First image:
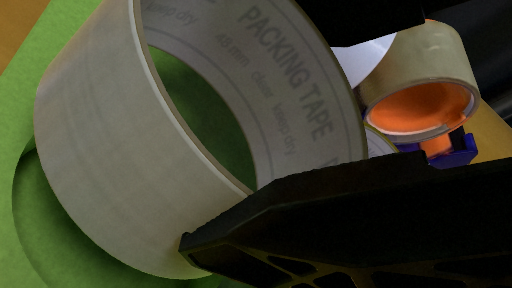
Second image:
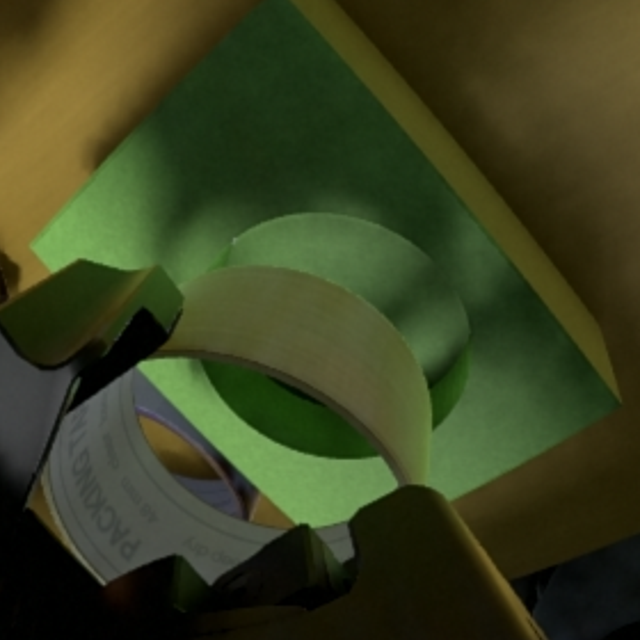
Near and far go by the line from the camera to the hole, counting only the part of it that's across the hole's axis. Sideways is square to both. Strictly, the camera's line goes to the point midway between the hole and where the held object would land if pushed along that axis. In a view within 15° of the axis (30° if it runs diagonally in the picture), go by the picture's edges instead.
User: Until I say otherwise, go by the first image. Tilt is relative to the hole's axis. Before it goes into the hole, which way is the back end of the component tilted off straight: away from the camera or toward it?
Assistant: The back end is tilted 4.2° away from the camera.

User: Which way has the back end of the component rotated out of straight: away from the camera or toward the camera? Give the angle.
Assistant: Away from the camera, 4.2°

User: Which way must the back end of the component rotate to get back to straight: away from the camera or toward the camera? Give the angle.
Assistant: Toward the camera, 4.2°

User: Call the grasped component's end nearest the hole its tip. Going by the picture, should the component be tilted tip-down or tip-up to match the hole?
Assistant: tip-down

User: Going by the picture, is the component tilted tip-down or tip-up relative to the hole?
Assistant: tip-up

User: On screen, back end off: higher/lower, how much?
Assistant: Lower, 3.5°

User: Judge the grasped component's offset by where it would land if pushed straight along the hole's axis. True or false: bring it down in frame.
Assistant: True
